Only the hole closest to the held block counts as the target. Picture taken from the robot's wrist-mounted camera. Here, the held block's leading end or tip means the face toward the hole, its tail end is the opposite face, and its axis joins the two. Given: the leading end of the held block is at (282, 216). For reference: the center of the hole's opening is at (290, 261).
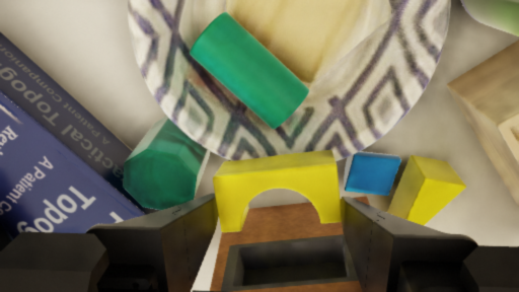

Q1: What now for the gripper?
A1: Swing the held block's tail end 12° nearer to the camera, pivoting on its leading end. Move the held block 0.7 mm nearer to the camera. Then guide it straight in.
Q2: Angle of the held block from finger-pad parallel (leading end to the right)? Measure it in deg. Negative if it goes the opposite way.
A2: 8
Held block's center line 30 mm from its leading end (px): (275, 162)
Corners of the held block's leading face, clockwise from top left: (231, 210), (337, 200), (343, 223), (221, 233)
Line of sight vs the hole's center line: 48°
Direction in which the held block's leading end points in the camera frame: [0.14, 0.96, 0.23]
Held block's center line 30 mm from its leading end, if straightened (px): (274, 167)
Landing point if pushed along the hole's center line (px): (289, 260)
